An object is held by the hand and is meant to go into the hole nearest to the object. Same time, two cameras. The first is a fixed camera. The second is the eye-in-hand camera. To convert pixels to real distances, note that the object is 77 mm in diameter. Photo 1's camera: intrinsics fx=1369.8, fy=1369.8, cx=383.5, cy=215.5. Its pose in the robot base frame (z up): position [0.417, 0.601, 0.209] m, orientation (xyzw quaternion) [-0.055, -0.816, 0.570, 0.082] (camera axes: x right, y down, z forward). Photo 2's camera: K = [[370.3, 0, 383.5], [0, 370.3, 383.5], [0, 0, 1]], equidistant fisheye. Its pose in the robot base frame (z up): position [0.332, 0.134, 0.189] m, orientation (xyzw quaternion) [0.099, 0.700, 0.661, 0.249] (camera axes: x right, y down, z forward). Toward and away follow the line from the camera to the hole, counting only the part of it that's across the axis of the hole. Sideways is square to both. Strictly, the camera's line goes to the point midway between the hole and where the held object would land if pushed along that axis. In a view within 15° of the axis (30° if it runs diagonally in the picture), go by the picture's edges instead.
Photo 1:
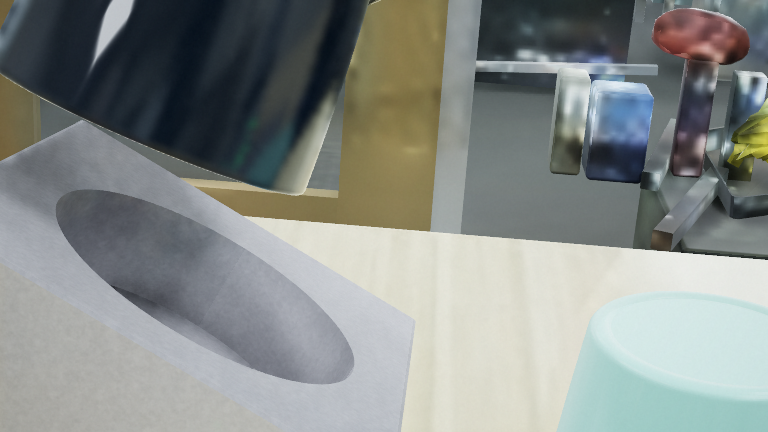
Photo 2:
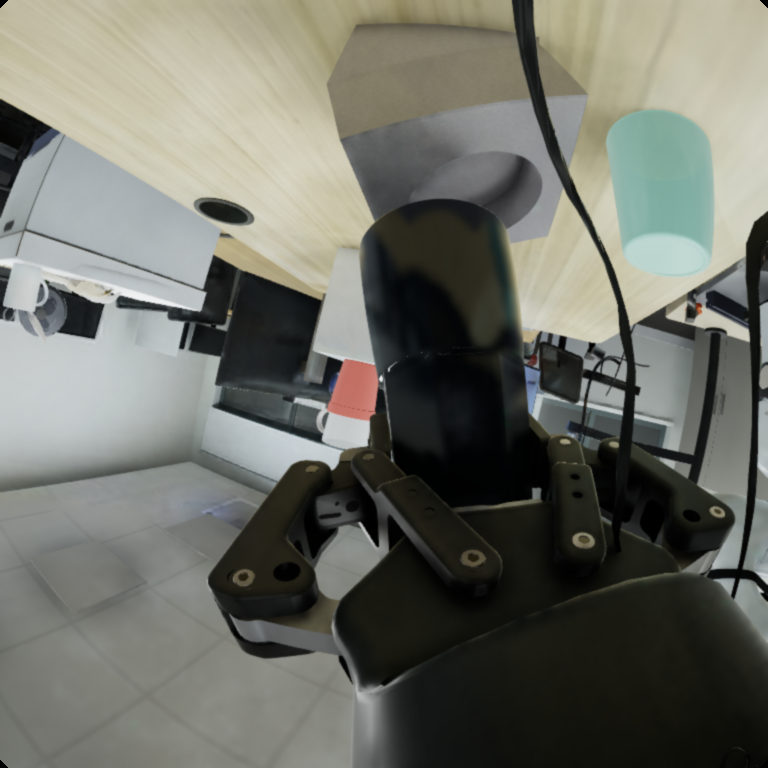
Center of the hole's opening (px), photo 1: [209, 282]
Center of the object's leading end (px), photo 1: [148, 127]
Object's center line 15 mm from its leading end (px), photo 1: [174, 67]
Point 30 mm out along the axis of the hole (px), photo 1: [274, 174]
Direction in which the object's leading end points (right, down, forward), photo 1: [-0.41, 0.91, 0.09]
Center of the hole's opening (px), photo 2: [476, 203]
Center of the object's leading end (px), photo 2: [434, 251]
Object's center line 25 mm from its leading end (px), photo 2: [440, 292]
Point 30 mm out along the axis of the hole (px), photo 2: [494, 247]
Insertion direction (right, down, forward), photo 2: [-0.20, -0.95, 0.22]
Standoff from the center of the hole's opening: 24.3 mm
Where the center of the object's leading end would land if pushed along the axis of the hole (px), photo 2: [422, 216]
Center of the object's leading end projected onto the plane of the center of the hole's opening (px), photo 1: [98, 215]

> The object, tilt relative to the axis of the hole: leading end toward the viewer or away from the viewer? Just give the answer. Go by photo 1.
Toward

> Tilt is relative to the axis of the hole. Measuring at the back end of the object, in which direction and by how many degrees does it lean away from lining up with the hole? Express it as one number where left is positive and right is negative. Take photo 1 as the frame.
+7°

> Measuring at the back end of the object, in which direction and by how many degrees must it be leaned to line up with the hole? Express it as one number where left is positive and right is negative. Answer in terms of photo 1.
-7°

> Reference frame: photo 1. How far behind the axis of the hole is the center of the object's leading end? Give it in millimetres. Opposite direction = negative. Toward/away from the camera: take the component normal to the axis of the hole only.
2.3

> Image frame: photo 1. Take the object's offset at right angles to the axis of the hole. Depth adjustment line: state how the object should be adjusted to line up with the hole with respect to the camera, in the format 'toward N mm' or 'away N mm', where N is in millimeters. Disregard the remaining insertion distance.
toward 2.3 mm

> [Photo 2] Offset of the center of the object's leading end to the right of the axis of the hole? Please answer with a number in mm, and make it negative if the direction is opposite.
-29.7
